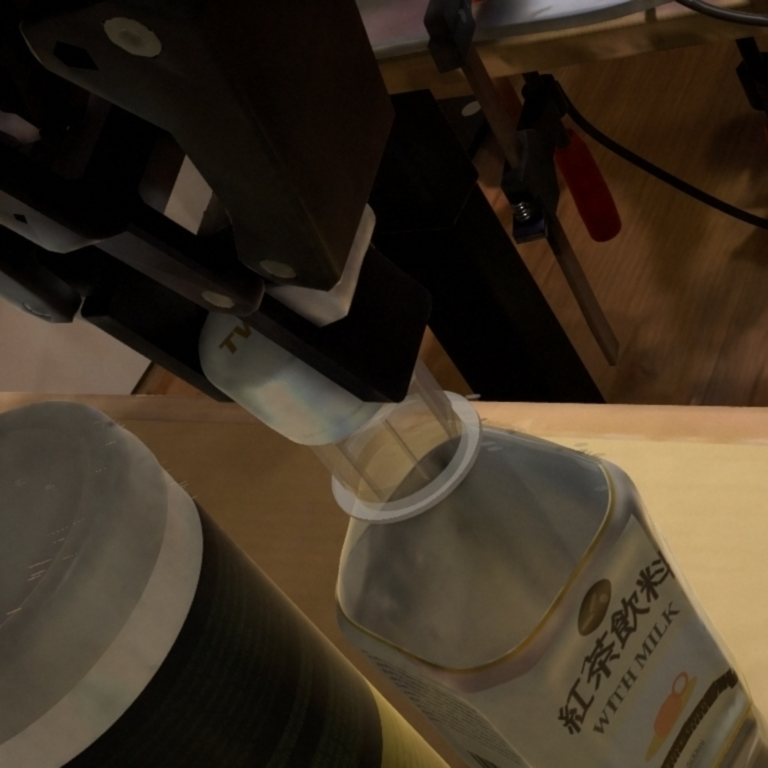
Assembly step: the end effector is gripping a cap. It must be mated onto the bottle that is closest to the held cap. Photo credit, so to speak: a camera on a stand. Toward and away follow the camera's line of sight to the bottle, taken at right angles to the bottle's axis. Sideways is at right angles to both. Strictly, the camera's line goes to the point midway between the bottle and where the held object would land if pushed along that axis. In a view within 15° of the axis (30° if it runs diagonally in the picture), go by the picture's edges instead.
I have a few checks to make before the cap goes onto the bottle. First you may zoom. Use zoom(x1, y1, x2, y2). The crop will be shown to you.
zoom(220, 250, 460, 490)
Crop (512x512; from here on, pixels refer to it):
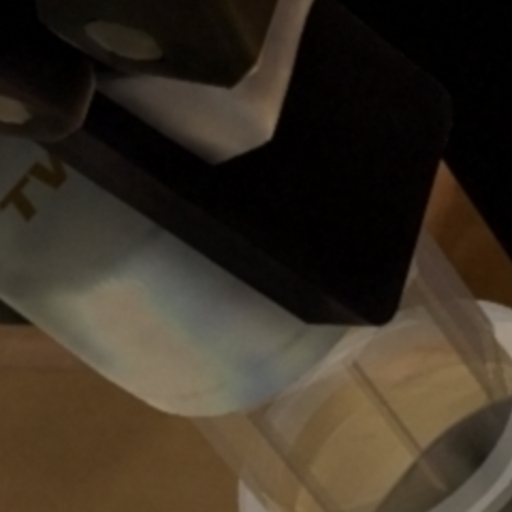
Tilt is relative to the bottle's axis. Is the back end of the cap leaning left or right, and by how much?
Left, 13°
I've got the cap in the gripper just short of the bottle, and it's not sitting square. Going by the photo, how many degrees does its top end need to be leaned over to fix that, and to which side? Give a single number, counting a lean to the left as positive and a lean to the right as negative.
-13°
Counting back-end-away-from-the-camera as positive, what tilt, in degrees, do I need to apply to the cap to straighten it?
8 degrees
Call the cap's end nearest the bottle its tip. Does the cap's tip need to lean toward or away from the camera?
It needs to lean toward the camera.
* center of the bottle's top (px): [286, 293]
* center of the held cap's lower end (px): [250, 248]
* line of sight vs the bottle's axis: 53 degrees
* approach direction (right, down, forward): [0.47, 0.64, 0.61]
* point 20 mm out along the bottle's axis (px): [168, 139]
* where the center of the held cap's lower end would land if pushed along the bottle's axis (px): [285, 294]
